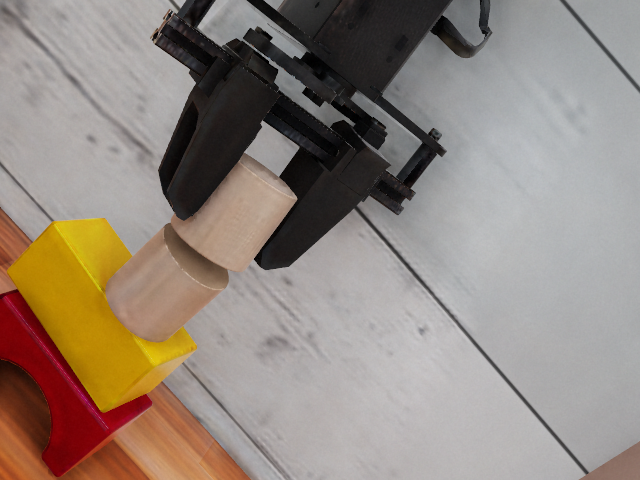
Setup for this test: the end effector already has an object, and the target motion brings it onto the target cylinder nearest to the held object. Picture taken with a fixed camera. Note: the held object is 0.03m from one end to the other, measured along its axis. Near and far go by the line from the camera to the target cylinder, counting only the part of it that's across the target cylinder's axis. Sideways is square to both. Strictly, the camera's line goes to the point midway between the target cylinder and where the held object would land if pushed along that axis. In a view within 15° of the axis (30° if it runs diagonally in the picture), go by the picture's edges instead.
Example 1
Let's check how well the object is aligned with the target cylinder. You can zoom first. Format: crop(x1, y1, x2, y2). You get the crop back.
crop(110, 120, 300, 310)
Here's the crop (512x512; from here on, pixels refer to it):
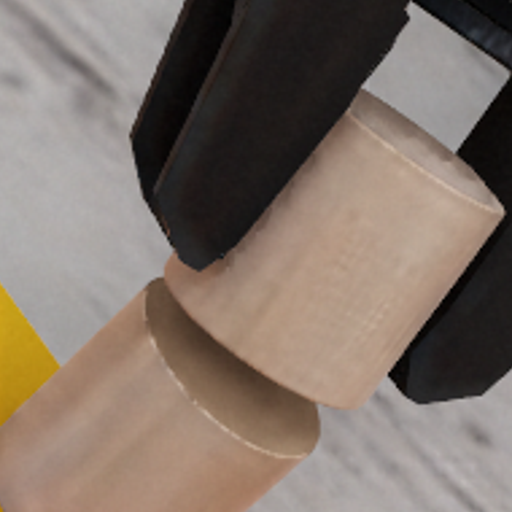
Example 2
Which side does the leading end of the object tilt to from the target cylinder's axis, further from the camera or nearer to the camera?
Nearer
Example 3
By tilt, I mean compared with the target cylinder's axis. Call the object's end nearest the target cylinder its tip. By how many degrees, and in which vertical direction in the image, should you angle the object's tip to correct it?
11° up
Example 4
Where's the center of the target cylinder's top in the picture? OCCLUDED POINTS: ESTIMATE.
(235, 363)
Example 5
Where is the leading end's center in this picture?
(263, 337)
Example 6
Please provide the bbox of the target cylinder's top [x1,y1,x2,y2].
[144, 273, 322, 458]
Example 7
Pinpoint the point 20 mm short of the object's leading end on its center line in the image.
(359, 205)
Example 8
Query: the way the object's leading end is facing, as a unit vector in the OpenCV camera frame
[-0.60, 0.79, 0.16]
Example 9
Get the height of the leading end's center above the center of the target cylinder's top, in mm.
5 mm
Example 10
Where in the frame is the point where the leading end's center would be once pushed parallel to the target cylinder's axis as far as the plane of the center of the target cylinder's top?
(234, 364)
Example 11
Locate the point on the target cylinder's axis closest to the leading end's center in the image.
(264, 337)
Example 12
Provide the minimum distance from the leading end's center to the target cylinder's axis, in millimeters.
0 mm
